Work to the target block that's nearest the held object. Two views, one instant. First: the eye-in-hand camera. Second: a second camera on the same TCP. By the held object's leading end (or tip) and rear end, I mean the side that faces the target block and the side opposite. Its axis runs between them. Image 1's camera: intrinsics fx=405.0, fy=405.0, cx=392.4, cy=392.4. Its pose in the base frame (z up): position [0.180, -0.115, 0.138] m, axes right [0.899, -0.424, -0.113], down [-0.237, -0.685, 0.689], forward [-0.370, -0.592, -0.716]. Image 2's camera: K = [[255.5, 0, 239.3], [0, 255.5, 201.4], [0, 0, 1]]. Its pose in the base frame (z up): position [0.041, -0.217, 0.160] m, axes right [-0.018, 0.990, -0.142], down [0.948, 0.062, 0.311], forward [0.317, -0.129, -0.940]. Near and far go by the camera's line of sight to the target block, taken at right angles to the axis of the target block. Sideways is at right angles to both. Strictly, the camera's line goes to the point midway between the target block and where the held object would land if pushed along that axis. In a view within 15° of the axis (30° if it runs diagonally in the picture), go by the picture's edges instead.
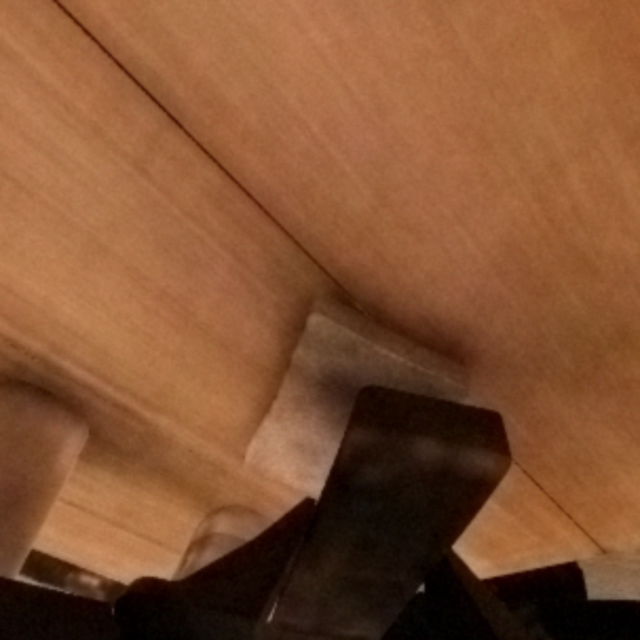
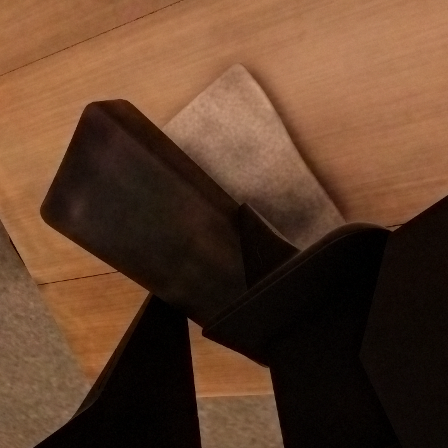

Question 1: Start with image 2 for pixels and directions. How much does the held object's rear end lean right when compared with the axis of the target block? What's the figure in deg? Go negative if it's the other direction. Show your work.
Leading end at [208, 238]
20 mm back along its center line: [204, 264]
If it were straight, that would be at [196, 259]
The difference has a component of 9.0 px right
At about 2.39 px/mm, that's 9.0 / 2.39 = 3.8 mm
Its rear end leans asin(3.8 / 20) = 11° that way, so its leading end points left
Final answer: 11
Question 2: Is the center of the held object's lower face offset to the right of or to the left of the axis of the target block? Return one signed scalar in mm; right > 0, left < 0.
-7.4
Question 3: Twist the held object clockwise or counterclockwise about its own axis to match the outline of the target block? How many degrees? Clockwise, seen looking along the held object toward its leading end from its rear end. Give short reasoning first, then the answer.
Across its leading end, its midline runs from [90, 142] to [293, 306]
Matched to the target block, that would run from [105, 127] to [280, 314]
So it's rolled about 8° counterclockwise
Final answer: 8° clockwise
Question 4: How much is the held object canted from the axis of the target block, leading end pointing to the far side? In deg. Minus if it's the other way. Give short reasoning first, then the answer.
Leading end at [208, 238]
20 mm back along its center line: [204, 264]
If it were straight, that would be at [196, 259]
The difference has a component of 2.1 px to the far side
At about 2.01 px/mm, that's 2.1 / 2.01 = 1.0 mm
Its rear end leans asin(1.0 / 20) = 3° that way, so its leading end points to the near side
Final answer: -3
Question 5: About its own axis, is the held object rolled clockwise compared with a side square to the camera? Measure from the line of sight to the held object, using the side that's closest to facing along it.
yes
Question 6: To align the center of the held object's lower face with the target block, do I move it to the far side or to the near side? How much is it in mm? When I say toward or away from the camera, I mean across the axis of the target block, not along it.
22.1 mm to the near side
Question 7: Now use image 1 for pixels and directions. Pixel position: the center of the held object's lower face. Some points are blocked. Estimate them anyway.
[375, 509]
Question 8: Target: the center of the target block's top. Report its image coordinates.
[338, 437]
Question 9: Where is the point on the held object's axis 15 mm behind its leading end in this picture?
[371, 539]
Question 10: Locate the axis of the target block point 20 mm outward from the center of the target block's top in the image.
[328, 472]
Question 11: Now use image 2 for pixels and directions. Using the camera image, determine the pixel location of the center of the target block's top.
[249, 189]
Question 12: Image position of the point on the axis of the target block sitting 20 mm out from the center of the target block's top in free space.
[244, 199]
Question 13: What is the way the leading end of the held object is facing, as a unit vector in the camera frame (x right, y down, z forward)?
[-0.01, -0.43, 0.90]
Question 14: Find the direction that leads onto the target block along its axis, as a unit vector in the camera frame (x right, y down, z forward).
[0.14, -0.31, 0.94]
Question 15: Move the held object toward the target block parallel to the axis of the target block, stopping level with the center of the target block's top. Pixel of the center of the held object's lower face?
[222, 214]
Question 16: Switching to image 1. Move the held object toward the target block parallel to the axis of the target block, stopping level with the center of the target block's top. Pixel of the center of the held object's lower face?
[384, 450]
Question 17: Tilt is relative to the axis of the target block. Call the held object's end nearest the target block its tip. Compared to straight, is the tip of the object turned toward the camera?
No
